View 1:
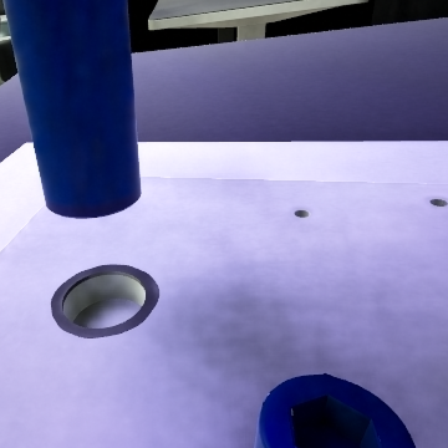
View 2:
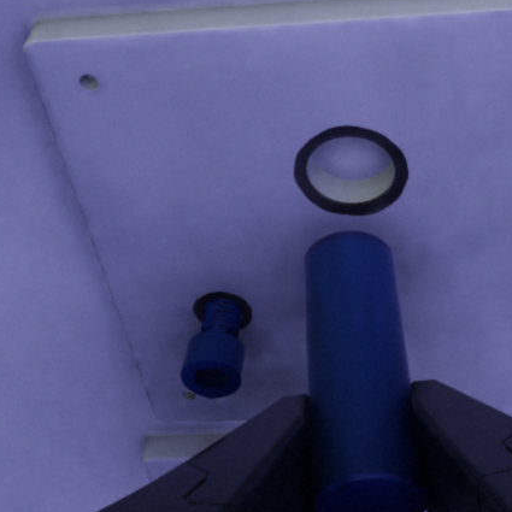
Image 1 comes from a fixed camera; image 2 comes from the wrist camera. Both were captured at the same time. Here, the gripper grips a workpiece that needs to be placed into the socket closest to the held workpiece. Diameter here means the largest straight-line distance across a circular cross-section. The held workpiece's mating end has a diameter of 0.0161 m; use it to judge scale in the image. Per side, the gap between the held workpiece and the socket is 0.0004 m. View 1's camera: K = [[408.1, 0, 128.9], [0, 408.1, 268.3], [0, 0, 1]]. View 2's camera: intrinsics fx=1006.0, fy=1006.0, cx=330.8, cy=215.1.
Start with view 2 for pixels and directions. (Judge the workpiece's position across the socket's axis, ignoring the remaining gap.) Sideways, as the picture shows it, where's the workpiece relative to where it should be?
Too far right
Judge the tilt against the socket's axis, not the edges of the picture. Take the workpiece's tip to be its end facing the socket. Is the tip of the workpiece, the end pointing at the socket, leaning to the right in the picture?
No
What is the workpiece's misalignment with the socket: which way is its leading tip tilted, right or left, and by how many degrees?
Left, 5.8 degrees
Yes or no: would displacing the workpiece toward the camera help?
Yes
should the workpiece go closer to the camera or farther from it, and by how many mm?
closer to the camera, 2.1 mm
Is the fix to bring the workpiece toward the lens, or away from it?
Toward the lens, 2.1 mm.
